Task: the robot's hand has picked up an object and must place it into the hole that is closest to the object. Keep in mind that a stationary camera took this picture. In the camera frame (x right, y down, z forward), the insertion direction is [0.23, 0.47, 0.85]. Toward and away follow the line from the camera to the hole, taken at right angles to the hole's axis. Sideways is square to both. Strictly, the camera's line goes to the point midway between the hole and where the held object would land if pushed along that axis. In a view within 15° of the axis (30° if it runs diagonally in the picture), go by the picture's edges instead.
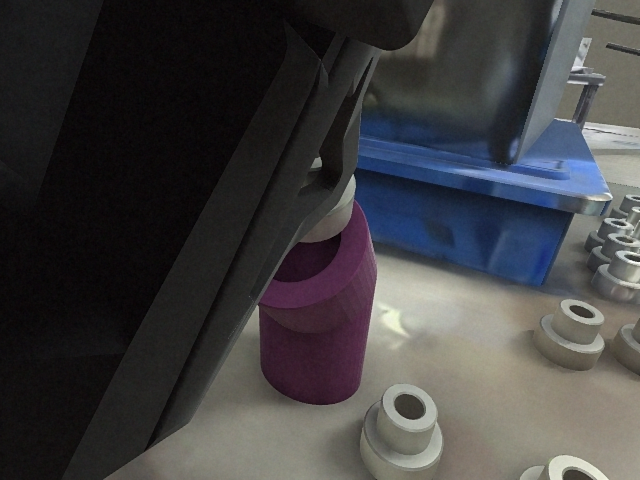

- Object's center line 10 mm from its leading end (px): [308, 185]
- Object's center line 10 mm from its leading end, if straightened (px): [300, 189]

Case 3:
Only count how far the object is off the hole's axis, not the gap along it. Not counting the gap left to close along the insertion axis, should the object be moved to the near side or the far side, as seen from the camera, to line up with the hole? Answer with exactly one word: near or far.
near

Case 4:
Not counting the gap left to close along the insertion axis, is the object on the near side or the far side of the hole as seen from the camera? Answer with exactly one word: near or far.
far

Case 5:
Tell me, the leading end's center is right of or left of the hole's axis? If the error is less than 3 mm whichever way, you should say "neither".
Right

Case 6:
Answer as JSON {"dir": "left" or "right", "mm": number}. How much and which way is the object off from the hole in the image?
{"dir": "right", "mm": 8.9}
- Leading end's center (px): [308, 207]
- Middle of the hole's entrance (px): [295, 239]
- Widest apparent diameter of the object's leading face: 87 px
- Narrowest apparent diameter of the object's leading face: 66 px
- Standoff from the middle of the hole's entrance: 7.1 mm
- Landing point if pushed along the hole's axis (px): [313, 218]
